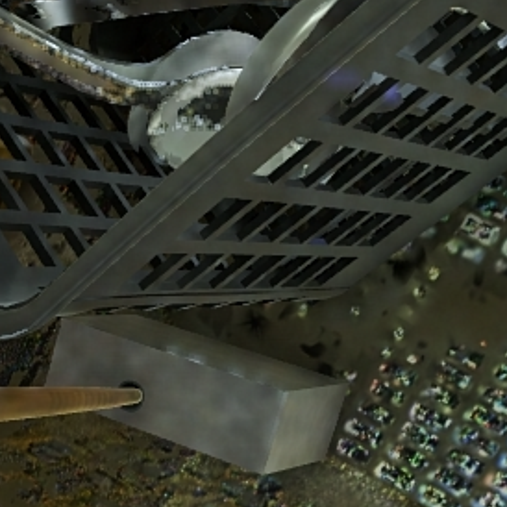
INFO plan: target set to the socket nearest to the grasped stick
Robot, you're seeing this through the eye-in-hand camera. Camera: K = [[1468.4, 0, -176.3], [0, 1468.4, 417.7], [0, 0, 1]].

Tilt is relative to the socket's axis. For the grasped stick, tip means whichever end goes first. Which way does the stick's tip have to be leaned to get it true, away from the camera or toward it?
Toward
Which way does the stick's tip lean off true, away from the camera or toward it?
Away
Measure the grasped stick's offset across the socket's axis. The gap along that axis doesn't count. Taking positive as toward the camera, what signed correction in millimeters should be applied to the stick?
-2 mm
